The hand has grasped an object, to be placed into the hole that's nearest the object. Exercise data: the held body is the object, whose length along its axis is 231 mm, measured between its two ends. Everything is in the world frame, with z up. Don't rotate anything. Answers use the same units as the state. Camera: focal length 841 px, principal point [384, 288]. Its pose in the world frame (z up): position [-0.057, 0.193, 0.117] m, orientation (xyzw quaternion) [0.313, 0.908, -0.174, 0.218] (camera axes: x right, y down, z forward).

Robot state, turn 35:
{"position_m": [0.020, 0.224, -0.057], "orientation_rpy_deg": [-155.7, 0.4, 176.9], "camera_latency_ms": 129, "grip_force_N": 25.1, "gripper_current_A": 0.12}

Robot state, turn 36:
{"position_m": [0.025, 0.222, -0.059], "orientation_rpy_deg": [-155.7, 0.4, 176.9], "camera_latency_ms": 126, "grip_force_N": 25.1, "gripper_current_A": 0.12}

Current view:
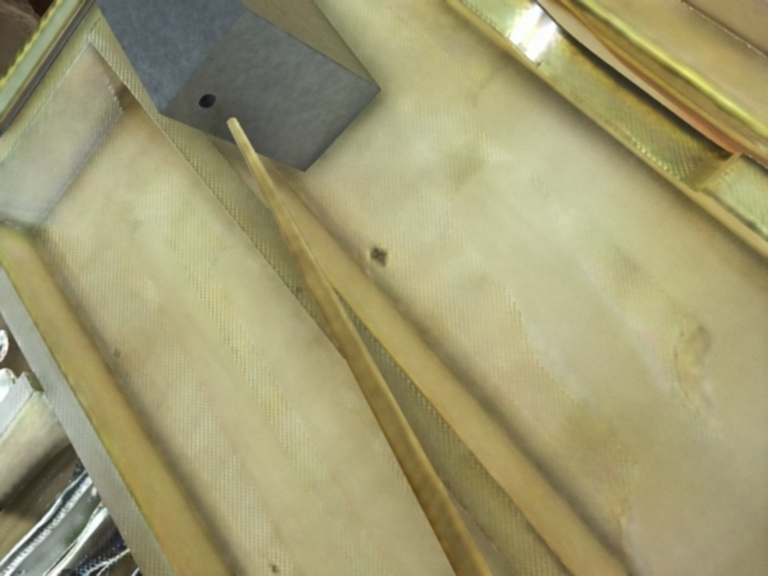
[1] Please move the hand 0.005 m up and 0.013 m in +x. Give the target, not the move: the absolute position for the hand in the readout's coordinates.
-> [0.038, 0.222, -0.054]
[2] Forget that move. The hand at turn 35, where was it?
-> [0.020, 0.224, -0.057]
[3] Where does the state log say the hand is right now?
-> [0.025, 0.222, -0.059]
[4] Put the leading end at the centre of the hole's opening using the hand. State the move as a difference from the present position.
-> [0.002, -0.010, 0.003]
